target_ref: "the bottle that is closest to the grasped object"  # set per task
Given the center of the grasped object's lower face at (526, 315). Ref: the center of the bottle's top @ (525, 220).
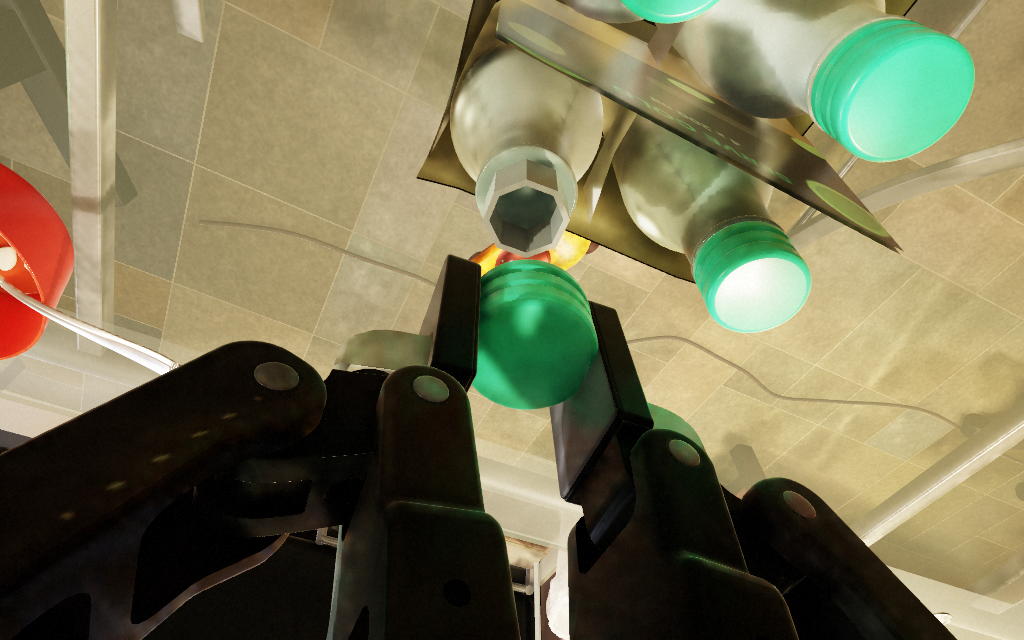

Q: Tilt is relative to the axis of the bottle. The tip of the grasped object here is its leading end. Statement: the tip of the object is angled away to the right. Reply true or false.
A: false

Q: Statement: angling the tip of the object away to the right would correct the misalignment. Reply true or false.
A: true

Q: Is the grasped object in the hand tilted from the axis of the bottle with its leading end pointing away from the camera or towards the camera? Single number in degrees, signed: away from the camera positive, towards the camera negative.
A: 7

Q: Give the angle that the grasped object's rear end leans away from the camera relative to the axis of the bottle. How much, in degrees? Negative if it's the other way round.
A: -7

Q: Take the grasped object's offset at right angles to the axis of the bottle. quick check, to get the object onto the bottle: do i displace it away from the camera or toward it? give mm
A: toward the camera, 7.0 mm

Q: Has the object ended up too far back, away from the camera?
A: Yes

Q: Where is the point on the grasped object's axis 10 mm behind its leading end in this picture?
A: (528, 342)

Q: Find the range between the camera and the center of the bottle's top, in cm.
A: 13.8 cm

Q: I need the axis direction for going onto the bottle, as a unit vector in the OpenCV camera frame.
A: [0.02, -0.61, 0.80]

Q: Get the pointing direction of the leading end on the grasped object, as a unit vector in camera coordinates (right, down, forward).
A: [-0.02, -0.51, 0.86]

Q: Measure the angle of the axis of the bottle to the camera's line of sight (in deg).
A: 28

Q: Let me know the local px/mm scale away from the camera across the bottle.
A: 3.9

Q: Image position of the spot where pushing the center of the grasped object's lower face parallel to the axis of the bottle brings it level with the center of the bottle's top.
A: (526, 246)

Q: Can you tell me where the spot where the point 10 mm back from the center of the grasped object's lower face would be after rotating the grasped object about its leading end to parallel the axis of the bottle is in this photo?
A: (526, 347)

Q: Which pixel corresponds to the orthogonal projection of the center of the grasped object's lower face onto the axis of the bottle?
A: (525, 286)
